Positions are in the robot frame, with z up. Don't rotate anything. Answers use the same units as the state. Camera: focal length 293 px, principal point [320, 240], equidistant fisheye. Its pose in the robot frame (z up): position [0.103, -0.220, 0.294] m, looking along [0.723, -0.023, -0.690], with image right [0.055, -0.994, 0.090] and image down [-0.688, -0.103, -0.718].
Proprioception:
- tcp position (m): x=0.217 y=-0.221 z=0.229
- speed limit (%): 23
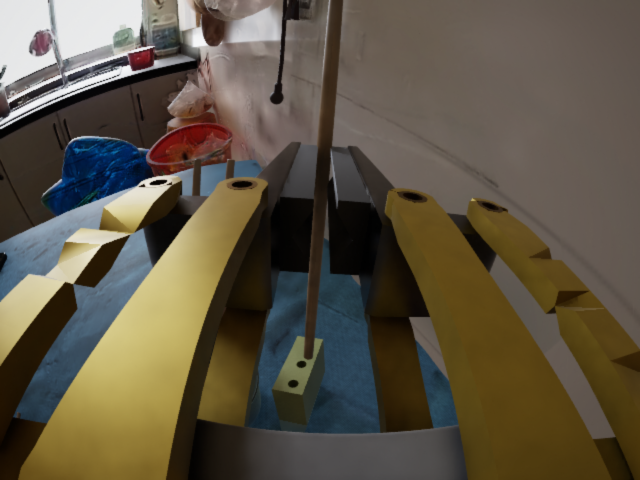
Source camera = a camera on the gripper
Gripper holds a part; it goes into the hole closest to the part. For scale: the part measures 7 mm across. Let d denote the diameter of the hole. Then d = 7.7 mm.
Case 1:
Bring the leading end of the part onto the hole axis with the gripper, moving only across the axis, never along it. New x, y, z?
x=0.217 y=-0.215 z=0.228
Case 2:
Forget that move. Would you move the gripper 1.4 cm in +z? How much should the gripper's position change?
x=0.000 y=0.000 z=0.014
